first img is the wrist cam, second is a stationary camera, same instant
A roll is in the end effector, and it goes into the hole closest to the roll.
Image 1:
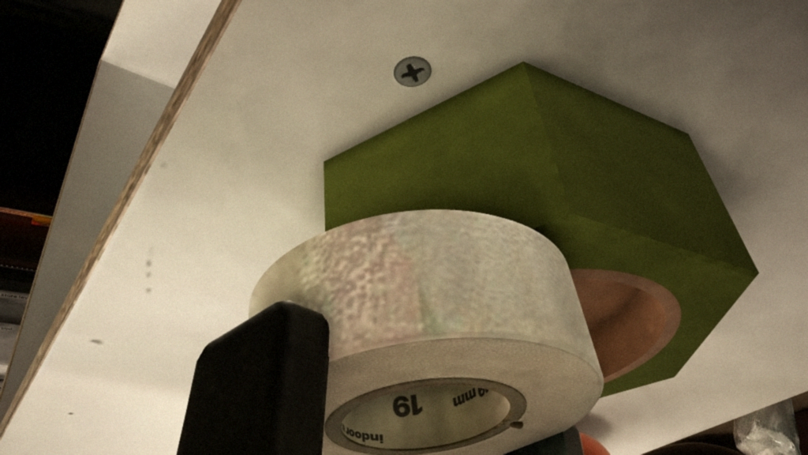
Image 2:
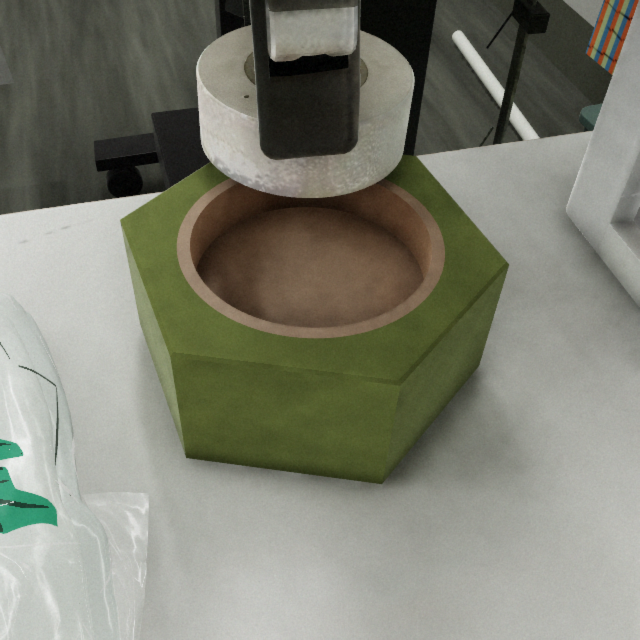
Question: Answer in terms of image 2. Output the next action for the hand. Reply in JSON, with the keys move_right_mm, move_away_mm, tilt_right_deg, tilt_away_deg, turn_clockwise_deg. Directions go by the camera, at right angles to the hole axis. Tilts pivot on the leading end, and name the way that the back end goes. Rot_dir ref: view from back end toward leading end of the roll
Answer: {"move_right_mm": 3.1, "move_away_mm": -38.3, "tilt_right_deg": -1, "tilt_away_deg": 0, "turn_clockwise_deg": 0}
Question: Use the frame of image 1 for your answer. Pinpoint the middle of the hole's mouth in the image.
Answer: [528, 350]
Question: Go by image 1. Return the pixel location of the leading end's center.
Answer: [411, 308]
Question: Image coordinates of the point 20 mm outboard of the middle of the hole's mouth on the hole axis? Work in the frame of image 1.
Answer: [550, 444]
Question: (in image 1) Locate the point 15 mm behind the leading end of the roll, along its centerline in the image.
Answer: [422, 390]
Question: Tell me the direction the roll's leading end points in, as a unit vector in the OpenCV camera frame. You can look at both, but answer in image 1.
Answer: [-0.11, -0.79, 0.60]
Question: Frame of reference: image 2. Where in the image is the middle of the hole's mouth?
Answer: [311, 239]
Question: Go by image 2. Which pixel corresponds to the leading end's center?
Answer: [302, 137]
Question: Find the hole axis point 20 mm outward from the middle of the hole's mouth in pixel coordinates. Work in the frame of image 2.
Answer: [314, 169]
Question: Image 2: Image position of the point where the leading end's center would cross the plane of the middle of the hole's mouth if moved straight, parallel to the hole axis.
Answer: [302, 148]
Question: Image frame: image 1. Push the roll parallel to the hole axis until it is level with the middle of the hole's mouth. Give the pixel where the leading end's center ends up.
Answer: [409, 290]
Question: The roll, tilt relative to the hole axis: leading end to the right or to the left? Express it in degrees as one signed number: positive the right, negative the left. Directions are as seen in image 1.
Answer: -1
